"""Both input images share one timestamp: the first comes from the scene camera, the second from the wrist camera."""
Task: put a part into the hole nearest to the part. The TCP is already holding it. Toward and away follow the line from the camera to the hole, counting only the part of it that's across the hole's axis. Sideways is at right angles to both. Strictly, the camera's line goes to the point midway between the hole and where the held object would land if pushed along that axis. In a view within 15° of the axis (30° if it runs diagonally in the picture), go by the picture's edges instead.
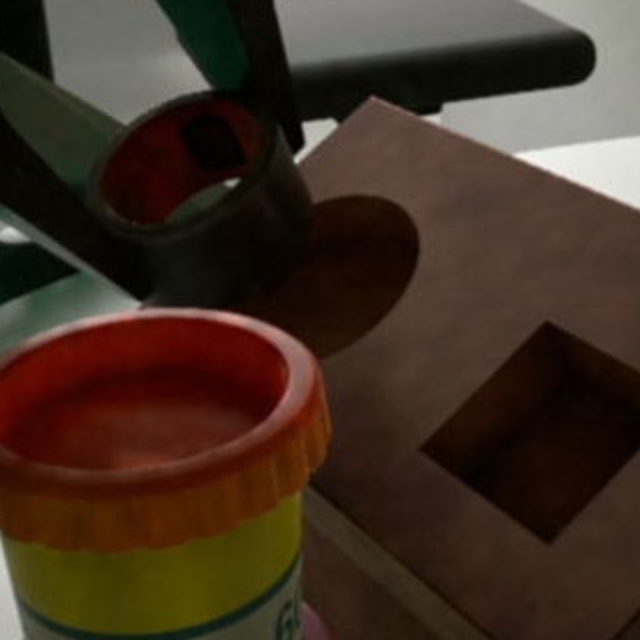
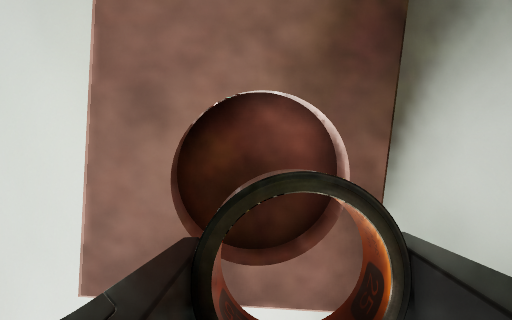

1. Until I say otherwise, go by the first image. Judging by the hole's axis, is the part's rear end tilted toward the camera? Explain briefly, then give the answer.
Leading end at x=221, y=238
20 mm back along its center line: x=187, y=178
If it were straight, that would be at x=178, y=177
The difference has a component of 4.7 px toward the camera
At about 2.38 px/mm, that's 4.7 / 2.38 = 2.0 mm
Its rear end leans asin(2.0 / 20) = 6° that way, so its leading end points away from the camera
Answer: Yes
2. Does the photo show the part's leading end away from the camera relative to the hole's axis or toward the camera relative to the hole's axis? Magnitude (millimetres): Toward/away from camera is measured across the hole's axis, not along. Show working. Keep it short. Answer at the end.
Leading end at x=221, y=238, hole at x=315, y=277
Gap along the axis ≈ 13.4 mm
Pushed straight in, it lands at x=247, y=276
Its miss has a component of 38.7 px away from the camera
Scale that way ≈ 2.63 px/mm
Offset = 38.7 / 2.63 = 14.7 mm
Answer: Away, 14.7 mm
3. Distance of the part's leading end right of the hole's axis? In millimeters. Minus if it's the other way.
-12.9
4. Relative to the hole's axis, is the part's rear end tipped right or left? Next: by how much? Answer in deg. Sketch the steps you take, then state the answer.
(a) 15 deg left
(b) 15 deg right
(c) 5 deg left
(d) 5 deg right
Leading end at x=221, y=238
20 mm back along its center line: x=187, y=178
If it were straight, that would be at x=178, y=177
The difference has a component of 7.4 px right
At about 4.52 px/mm, that's 7.4 / 4.52 = 1.6 mm
Its rear end leans asin(1.6 / 20) = 5° that way, so its leading end points left
Answer: d
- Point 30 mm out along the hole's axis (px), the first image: x=255, y=185
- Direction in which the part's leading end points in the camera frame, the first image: [0.35, 0.69, 0.63]
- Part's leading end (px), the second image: x=291, y=255
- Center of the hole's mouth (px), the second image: x=261, y=180
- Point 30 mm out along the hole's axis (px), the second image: x=270, y=202
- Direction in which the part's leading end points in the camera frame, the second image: [-0.01, 0.00, 1.00]
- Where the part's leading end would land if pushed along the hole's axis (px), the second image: x=285, y=240
